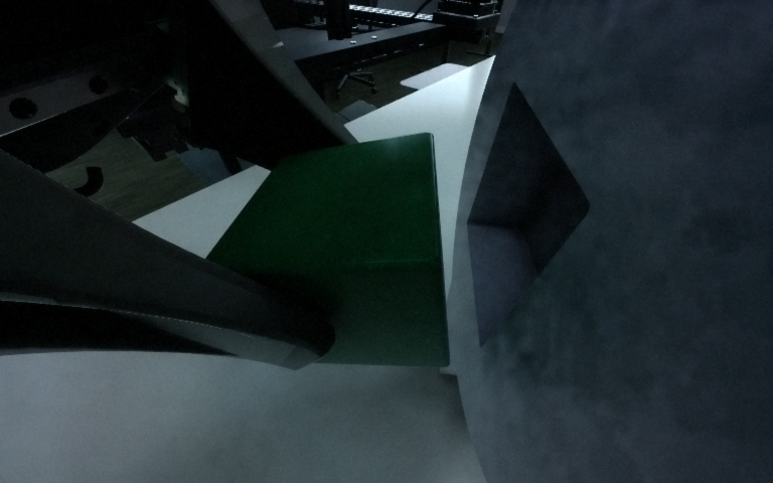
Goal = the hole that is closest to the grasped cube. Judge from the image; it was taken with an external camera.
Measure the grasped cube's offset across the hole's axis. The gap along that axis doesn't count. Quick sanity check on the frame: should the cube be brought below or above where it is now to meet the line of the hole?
Above
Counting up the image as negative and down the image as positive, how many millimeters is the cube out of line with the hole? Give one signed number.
+10.2 mm
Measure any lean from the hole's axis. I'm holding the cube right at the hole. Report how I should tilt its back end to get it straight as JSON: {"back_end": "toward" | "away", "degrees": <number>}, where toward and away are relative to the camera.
{"back_end": "toward", "degrees": 7}
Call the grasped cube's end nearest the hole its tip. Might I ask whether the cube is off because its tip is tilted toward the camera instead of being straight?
Yes
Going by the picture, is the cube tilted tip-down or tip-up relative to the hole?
tip-up
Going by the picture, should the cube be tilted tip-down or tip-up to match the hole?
tip-down
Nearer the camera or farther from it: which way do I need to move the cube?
Nearer the camera.
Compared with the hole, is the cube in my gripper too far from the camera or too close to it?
It's too far from the camera.
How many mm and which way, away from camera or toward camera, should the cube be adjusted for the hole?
2.2 mm toward the camera.
